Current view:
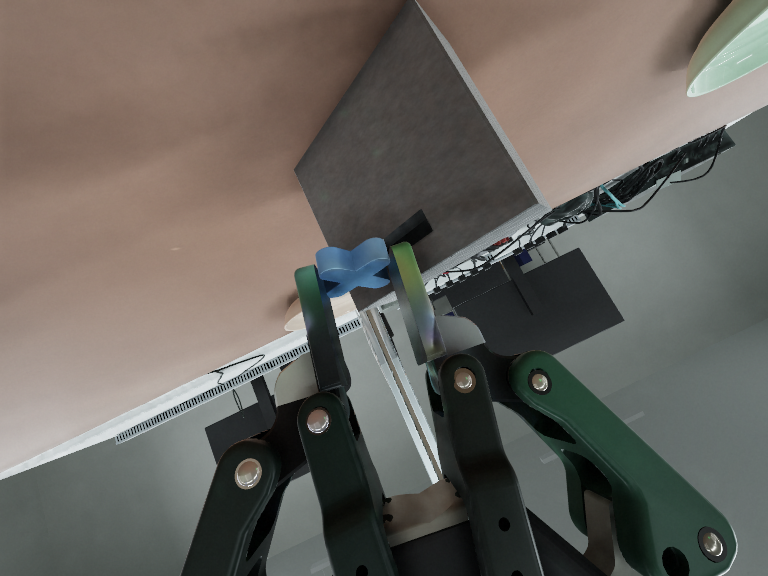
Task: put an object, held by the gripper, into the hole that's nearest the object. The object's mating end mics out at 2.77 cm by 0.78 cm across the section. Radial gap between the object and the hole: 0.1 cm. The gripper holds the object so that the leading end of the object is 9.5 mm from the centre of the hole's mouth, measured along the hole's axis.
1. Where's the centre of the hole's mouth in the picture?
(399, 240)
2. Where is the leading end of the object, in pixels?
(384, 275)
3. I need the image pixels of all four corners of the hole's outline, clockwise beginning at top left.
(370, 249), (421, 208), (433, 230), (380, 268)
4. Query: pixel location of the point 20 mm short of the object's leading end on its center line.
(343, 268)
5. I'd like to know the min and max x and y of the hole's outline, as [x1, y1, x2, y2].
[370, 208, 433, 268]
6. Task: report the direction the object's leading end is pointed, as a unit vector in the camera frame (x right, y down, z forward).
[0.68, 0.09, 0.73]
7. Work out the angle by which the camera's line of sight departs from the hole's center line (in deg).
34 deg
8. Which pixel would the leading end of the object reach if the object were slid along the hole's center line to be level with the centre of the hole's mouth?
(398, 273)
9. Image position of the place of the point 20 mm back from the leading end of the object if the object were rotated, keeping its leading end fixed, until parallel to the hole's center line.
(347, 283)
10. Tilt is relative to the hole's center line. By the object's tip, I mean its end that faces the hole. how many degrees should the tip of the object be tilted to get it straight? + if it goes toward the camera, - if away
-4°
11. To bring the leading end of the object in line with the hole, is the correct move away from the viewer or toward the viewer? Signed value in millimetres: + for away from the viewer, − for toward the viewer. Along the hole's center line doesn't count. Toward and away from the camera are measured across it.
-2.3
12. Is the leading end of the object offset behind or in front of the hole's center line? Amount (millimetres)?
Behind, 2.3 mm
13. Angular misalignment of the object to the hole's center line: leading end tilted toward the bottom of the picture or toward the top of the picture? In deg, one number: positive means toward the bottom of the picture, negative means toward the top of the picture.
14
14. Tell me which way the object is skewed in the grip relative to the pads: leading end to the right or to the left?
Right
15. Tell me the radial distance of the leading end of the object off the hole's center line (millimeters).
13.3 mm
